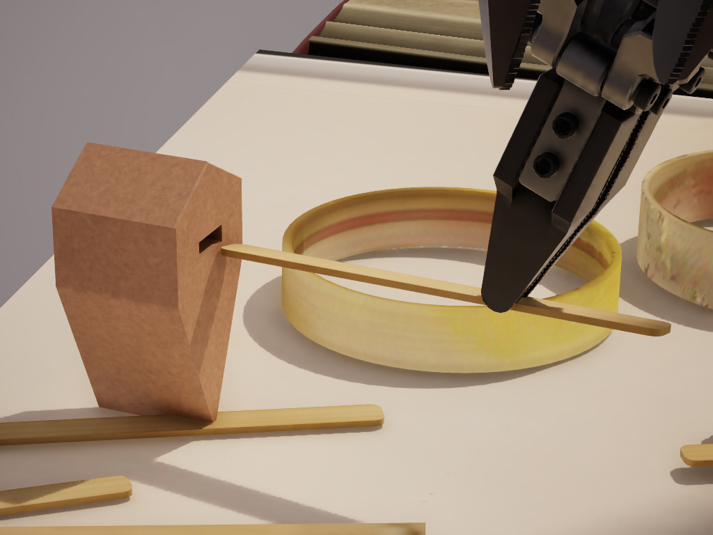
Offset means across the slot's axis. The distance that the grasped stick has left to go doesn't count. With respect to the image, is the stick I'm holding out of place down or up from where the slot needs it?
down
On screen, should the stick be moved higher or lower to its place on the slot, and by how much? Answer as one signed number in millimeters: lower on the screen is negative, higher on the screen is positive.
+0.9 mm
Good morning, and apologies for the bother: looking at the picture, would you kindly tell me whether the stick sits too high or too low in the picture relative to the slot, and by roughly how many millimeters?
Too low, by 0.9 mm
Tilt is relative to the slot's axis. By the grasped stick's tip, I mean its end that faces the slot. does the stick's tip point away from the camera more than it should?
yes
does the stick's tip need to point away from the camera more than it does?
no
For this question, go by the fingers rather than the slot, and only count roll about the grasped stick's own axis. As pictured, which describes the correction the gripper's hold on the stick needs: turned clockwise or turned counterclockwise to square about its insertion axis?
It needs to be turned counterclockwise.
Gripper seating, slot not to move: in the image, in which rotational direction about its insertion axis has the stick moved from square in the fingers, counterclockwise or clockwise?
Clockwise
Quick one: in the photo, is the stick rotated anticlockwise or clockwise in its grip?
It's rotated clockwise in its grip.
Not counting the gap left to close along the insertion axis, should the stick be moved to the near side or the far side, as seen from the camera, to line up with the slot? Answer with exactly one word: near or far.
near
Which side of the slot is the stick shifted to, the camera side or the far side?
The far side, 8.3 mm.
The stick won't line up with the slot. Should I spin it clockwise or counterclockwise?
Spin it 13° counterclockwise.
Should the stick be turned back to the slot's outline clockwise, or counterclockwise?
counterclockwise
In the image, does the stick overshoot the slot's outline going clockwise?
Yes.
